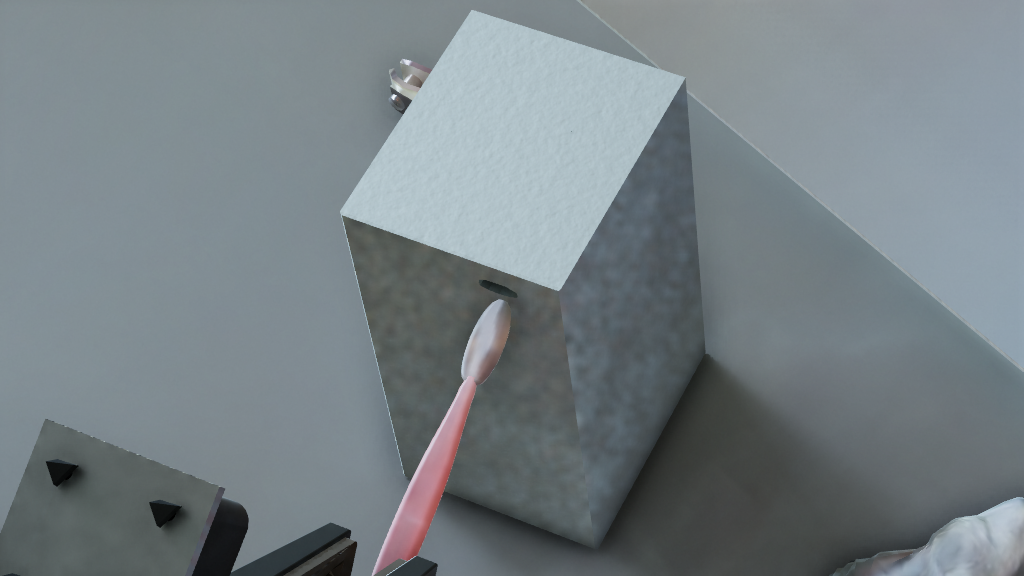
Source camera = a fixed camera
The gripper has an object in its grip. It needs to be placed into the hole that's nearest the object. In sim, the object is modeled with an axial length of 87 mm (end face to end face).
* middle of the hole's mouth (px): (498, 288)
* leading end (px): (503, 302)
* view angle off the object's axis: 68°
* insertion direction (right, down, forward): [0.45, -0.75, 0.49]
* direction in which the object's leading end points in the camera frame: [0.35, -0.86, 0.38]
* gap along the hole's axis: 0.0013 m
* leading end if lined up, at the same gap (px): (494, 294)
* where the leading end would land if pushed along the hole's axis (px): (506, 296)
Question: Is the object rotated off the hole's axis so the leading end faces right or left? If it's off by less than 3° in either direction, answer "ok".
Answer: left
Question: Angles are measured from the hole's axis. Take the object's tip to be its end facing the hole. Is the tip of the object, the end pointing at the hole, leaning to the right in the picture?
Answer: No
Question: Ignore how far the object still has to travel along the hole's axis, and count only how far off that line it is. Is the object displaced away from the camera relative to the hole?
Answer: Yes
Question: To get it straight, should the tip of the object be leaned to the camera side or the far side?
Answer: Lean it 7° to the far side.
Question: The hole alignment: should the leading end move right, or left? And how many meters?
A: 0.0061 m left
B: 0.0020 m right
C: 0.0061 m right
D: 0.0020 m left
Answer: D
